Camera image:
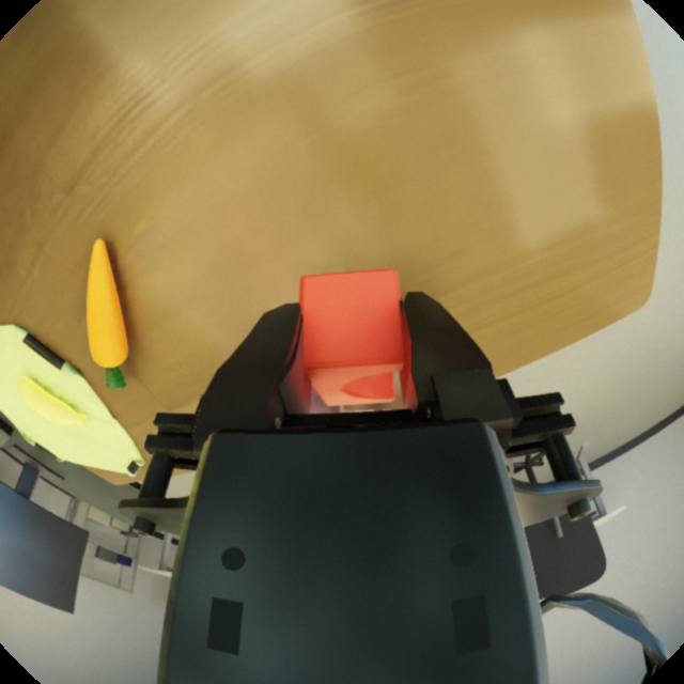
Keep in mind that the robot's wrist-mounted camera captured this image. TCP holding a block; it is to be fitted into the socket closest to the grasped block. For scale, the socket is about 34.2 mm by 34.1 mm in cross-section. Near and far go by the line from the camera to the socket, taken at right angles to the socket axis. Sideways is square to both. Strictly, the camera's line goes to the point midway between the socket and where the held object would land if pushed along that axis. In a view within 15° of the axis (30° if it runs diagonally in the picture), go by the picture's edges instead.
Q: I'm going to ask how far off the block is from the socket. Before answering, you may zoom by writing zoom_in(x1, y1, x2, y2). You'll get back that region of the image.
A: zoom_in(270, 270, 460, 460)
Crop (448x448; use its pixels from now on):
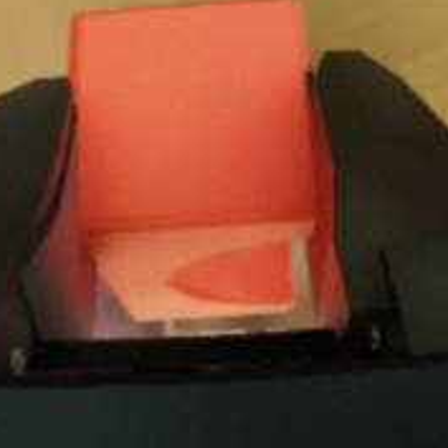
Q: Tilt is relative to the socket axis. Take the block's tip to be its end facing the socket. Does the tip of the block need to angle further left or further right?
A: Further left
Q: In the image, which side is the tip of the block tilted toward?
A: Right
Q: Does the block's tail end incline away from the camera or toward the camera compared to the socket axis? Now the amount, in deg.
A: toward, 6°
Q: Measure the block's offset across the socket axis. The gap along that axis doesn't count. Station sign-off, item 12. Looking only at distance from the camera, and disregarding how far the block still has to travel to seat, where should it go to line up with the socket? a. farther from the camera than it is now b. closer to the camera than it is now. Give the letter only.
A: a
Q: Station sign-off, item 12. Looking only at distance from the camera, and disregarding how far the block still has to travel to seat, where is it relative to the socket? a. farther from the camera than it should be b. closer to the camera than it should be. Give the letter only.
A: b
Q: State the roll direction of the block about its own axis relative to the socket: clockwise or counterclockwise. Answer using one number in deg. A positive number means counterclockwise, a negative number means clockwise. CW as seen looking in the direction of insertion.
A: 1
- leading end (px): (208, 241)
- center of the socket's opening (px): (255, 248)
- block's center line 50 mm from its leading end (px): (187, 133)
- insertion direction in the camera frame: [-0.05, 0.41, 0.91]
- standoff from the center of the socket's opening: 8 mm
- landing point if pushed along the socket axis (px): (204, 253)
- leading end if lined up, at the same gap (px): (262, 235)
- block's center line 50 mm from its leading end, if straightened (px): (246, 116)
